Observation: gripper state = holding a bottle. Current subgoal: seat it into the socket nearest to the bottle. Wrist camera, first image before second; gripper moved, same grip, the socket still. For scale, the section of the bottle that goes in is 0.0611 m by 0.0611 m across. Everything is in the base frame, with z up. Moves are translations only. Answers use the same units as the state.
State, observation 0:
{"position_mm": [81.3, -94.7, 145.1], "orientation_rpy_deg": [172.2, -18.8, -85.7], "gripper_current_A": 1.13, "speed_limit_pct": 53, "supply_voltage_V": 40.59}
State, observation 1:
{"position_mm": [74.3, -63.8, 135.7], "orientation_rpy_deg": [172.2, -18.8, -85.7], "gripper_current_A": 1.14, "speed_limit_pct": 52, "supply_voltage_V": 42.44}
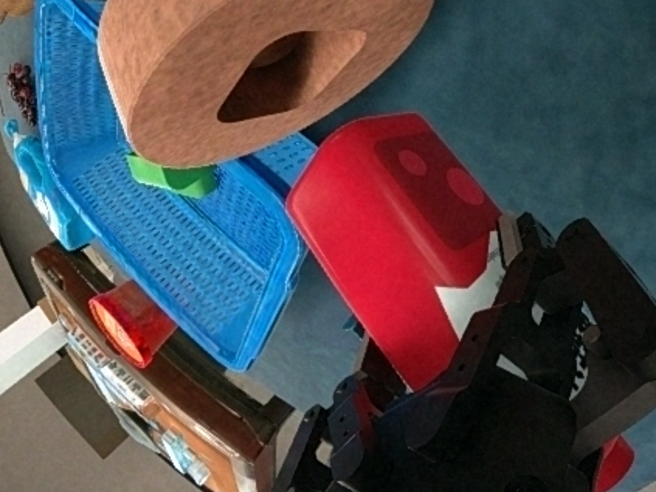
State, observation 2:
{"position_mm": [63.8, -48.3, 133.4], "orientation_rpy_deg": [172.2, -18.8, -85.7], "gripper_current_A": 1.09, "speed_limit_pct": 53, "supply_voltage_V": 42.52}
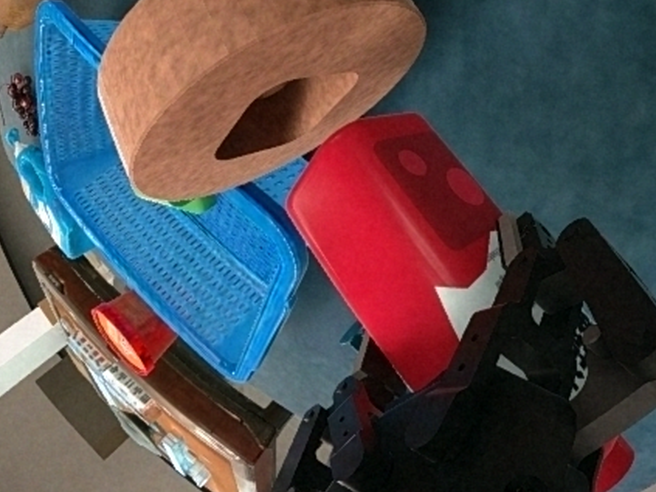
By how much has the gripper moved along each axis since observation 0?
[-17.5, 46.4, -11.7]
